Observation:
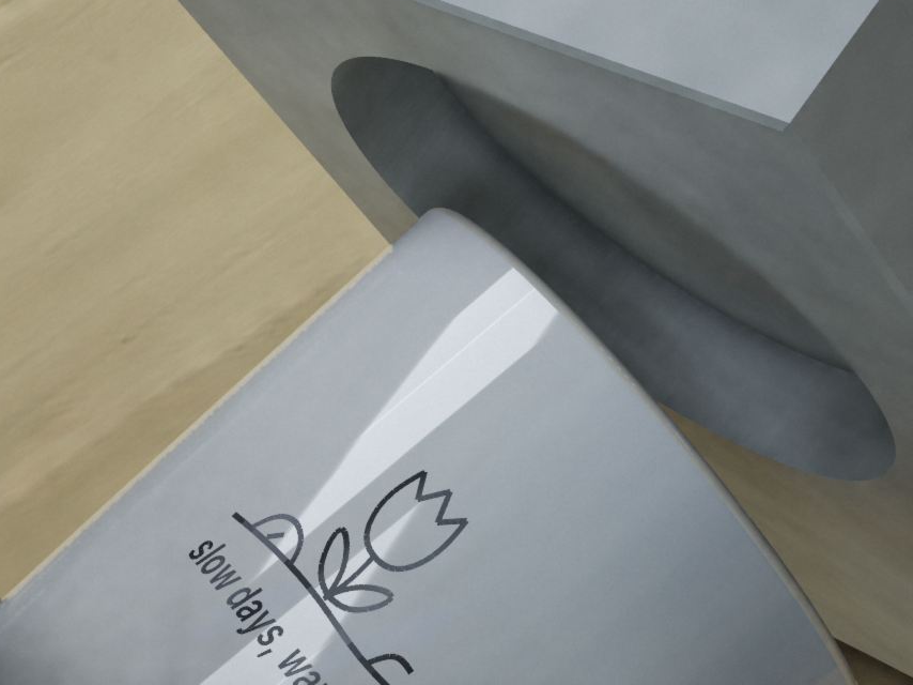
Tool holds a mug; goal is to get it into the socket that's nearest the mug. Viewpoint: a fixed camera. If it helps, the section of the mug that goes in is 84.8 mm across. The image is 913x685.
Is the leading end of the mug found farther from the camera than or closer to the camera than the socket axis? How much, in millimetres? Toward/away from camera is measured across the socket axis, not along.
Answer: farther, 8 mm
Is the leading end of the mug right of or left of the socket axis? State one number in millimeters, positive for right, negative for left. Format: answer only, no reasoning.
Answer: 18
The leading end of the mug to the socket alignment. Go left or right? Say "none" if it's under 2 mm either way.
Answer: left
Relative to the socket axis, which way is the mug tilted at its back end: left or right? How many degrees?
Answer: left, 14°
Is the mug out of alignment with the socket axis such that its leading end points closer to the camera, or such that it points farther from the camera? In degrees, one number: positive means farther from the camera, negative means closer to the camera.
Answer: -5
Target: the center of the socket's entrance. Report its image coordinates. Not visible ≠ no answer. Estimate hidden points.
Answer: (604, 273)
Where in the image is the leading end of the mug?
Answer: (645, 461)
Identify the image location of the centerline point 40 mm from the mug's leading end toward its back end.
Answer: (402, 661)
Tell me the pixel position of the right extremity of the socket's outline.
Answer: (886, 475)
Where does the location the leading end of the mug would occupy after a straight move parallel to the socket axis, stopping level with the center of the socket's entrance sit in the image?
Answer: (711, 369)
